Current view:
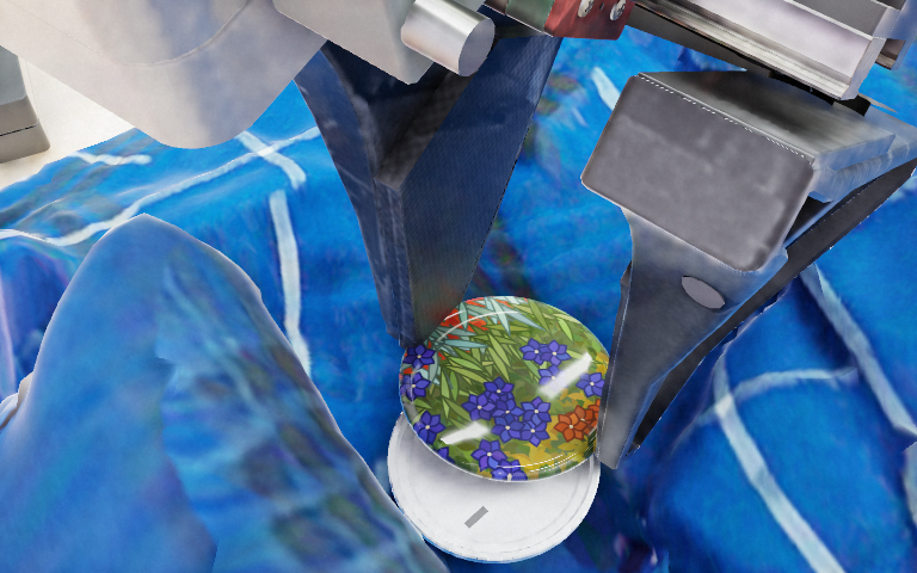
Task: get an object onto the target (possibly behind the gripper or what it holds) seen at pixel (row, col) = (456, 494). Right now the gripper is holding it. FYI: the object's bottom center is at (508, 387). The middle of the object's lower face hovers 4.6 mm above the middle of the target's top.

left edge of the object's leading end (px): (399, 376)
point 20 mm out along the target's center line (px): (496, 412)
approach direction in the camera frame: [0.00, 0.52, 0.86]
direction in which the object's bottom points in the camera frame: [-0.07, 0.63, 0.77]
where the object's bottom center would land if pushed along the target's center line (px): (507, 398)
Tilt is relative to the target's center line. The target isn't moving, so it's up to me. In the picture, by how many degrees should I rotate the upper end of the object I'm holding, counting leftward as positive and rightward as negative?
3.8°
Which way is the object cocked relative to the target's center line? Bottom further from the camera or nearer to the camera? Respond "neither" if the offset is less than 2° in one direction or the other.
nearer
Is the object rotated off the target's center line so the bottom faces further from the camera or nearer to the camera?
nearer
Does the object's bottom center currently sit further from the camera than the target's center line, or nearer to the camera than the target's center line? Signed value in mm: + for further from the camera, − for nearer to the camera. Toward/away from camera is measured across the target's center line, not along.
+12.8
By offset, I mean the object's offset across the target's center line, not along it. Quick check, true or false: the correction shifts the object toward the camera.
True
